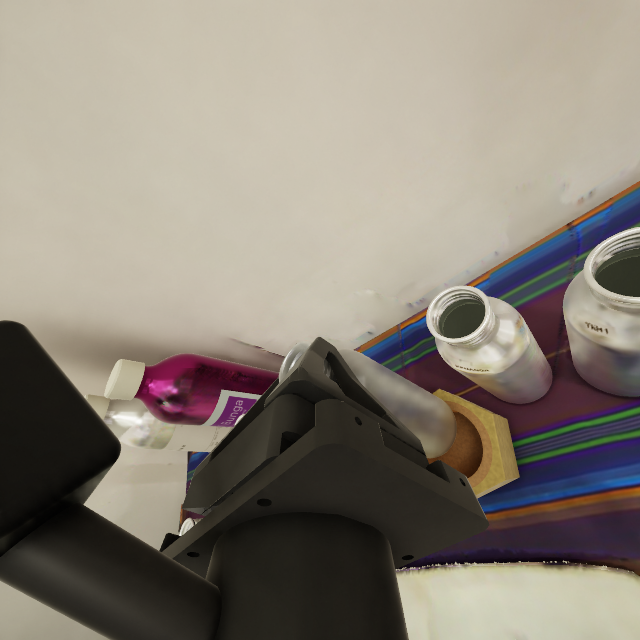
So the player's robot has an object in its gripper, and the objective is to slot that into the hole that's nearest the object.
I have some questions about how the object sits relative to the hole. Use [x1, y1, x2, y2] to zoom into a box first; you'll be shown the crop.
[320, 330, 510, 520]
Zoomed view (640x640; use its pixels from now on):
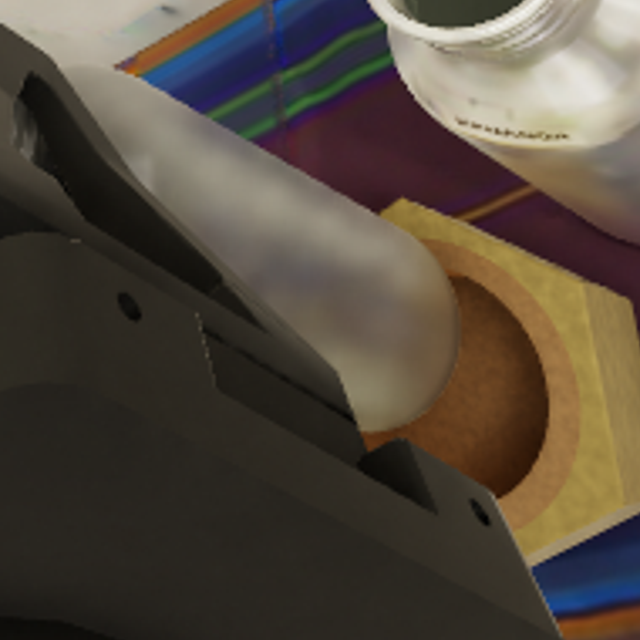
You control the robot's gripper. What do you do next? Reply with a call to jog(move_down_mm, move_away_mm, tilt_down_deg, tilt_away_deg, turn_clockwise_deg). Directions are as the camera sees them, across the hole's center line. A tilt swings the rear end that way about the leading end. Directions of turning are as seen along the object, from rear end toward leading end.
jog(11.9, -12.4, 8, -5, 0)
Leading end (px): (362,322)
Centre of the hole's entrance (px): (423,379)
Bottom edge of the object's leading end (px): (357,431)
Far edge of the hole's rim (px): (316,363)
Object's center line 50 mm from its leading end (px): (250,274)
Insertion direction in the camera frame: [0.70, 0.33, 0.64]
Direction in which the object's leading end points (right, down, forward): [0.74, 0.43, 0.52]
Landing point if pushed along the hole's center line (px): (373,324)
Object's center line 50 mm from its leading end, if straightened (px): (265,305)
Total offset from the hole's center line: 17 mm
